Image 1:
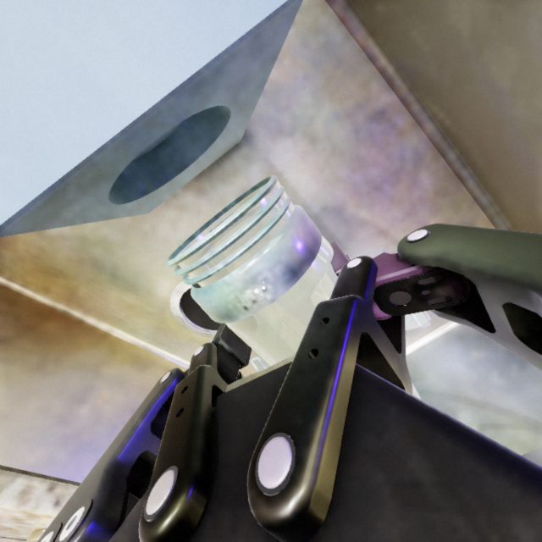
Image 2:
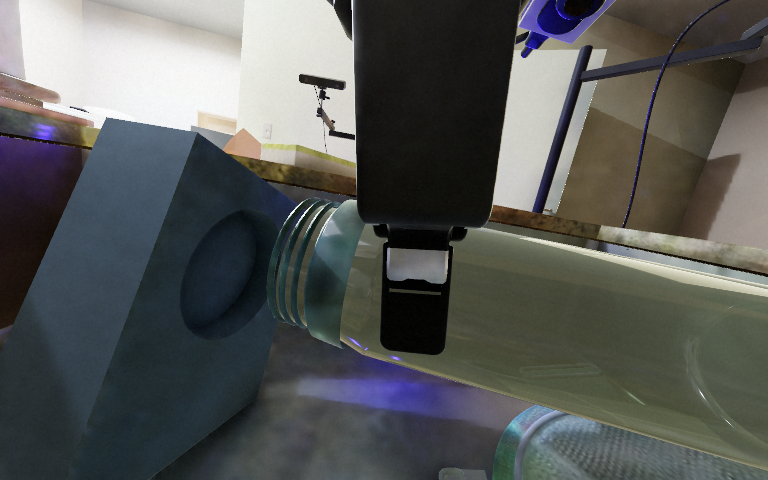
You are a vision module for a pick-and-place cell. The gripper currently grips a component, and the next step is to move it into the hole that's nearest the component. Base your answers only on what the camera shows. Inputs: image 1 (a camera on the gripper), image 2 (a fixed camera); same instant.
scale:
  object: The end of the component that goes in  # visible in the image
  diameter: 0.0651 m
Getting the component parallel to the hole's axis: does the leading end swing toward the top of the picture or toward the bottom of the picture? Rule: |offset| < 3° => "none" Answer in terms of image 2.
none
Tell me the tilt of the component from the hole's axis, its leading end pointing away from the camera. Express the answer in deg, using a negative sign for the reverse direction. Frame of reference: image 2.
0
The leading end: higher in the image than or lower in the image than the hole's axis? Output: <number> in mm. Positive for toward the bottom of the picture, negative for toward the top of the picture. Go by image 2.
-14.0
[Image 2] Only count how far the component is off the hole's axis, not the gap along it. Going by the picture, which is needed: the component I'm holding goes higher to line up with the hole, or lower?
lower
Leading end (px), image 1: (218,216)
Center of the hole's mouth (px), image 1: (174,160)
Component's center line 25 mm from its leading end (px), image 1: (252,257)
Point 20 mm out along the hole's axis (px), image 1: (204,197)
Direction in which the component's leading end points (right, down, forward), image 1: [-0.57, -0.71, -0.41]
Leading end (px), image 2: (304,258)
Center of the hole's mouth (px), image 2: (243,272)
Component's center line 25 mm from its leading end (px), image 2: (352,269)
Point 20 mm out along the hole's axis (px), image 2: (278,281)
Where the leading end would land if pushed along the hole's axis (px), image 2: (251,246)
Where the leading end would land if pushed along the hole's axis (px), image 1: (167,154)
